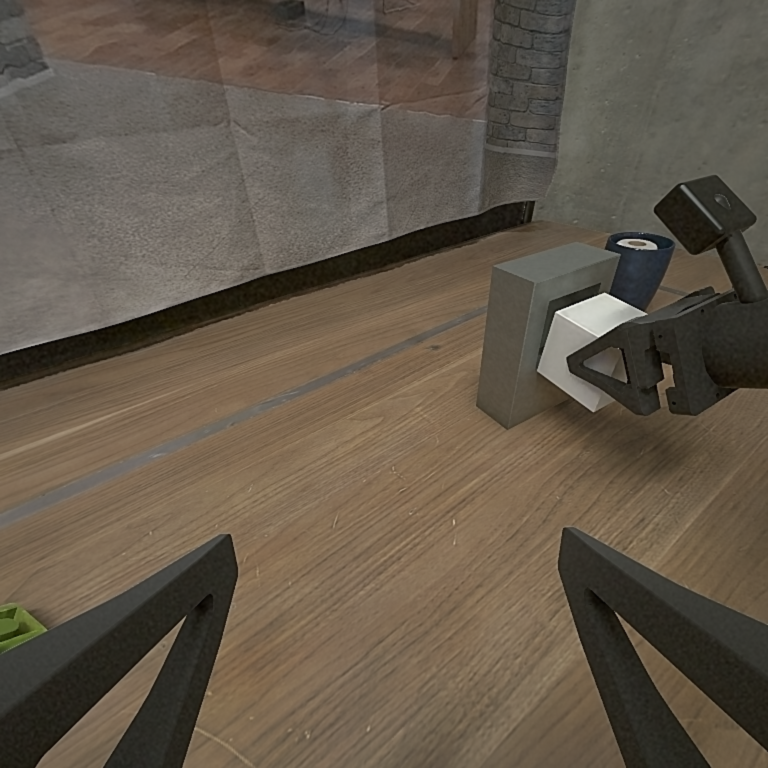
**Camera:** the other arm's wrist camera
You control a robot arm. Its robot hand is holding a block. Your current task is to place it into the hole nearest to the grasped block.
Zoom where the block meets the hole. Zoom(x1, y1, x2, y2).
zoom(480, 220, 670, 410)
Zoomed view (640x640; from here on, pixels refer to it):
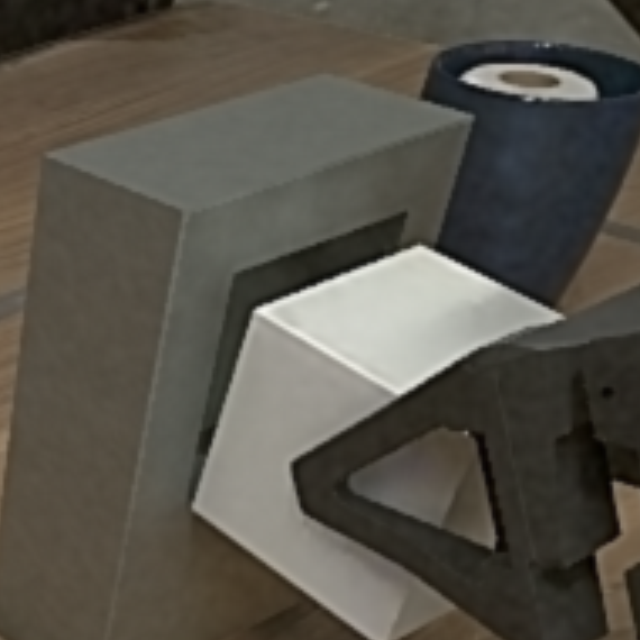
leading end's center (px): (302, 379)
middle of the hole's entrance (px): (294, 360)
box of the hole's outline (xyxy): [184, 210, 408, 505]
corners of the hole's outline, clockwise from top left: (233, 273), (408, 210), (345, 433), (184, 505)
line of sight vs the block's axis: 64 degrees
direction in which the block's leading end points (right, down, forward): [-0.51, -0.57, 0.65]
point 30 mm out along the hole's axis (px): (389, 404)
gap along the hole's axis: 5 mm
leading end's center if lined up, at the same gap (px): (309, 367)
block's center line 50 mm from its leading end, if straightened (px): (469, 458)
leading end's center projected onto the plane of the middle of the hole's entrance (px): (287, 372)
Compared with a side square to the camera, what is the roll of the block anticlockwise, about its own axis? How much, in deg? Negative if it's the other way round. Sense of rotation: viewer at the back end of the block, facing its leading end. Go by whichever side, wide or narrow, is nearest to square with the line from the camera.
35
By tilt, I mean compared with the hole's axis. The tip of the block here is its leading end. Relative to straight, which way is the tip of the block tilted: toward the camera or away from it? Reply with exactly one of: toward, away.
toward
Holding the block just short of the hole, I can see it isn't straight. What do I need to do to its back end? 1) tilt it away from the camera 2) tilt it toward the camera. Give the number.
2
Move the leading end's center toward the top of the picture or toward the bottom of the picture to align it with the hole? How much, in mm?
up, 4 mm
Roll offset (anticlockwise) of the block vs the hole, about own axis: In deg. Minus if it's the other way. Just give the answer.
1
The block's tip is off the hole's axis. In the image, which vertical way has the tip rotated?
Up
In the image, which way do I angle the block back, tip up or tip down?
Tip down
